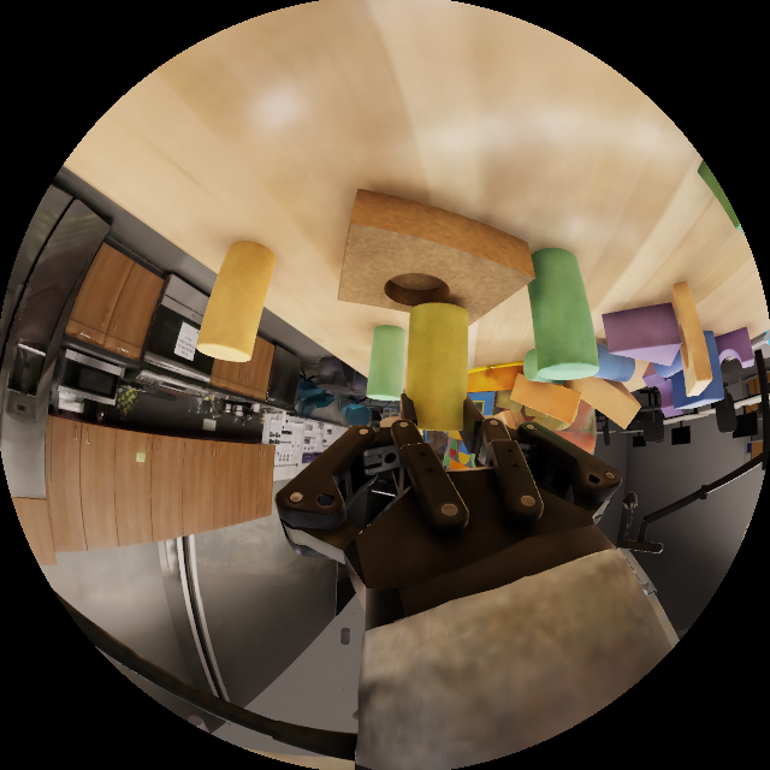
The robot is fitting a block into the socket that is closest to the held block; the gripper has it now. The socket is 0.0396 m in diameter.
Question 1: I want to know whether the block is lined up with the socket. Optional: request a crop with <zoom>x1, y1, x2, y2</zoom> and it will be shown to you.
<zoom>310, 220, 560, 470</zoom>
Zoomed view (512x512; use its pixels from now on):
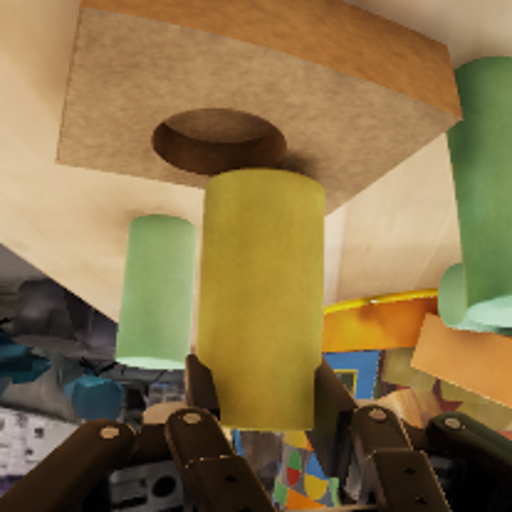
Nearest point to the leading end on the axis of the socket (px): [218, 160]
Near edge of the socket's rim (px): [216, 107]
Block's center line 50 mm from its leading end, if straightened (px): [259, 344]
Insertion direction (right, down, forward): [0.09, -0.98, 0.19]
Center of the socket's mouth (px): [219, 146]
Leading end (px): [264, 188]
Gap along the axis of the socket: 4.9 mm
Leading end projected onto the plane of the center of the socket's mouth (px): [265, 175]
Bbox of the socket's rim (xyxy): [151, 108, 286, 176]
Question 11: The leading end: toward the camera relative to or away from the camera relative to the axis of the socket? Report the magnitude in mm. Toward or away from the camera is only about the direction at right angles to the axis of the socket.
Away, 17.1 mm
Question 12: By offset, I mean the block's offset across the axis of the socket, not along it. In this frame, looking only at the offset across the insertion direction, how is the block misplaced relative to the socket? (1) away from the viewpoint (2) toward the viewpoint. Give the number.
1
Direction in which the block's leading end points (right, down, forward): [0.07, -1.00, 0.06]
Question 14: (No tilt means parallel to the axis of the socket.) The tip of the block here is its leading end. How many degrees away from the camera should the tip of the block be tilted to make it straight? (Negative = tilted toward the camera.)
8°
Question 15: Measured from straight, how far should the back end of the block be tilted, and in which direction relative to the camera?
8°, toward the camera
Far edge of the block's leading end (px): [262, 206]
